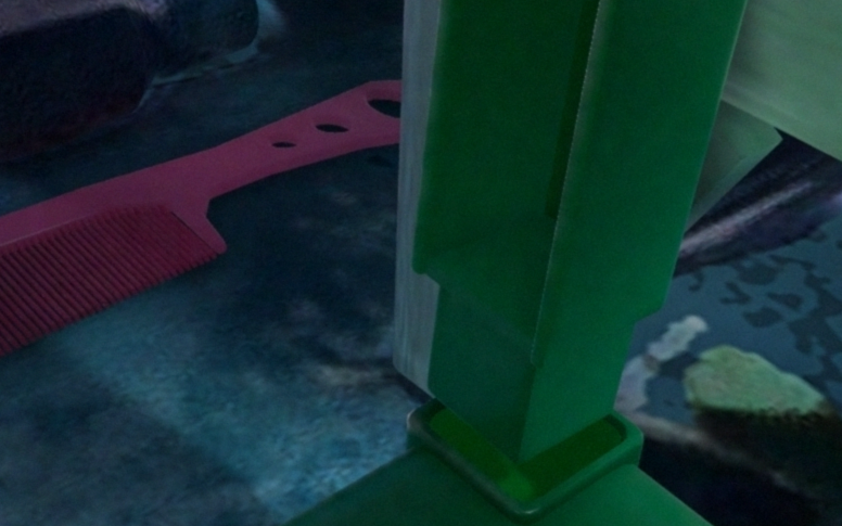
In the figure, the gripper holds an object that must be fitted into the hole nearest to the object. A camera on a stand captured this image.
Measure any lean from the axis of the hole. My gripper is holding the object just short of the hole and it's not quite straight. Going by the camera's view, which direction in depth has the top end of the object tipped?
Away from the camera
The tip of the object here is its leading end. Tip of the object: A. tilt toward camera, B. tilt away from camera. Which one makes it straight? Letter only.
B
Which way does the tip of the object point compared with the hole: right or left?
Left
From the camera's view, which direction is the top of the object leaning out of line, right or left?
Right
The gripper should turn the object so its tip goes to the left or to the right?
So the tip goes to the right.
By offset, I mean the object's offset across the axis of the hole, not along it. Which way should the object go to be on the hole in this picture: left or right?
right
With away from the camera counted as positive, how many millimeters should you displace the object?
-1.9 mm
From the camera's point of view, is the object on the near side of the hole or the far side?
The far side.
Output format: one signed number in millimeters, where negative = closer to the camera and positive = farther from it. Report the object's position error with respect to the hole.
1.9
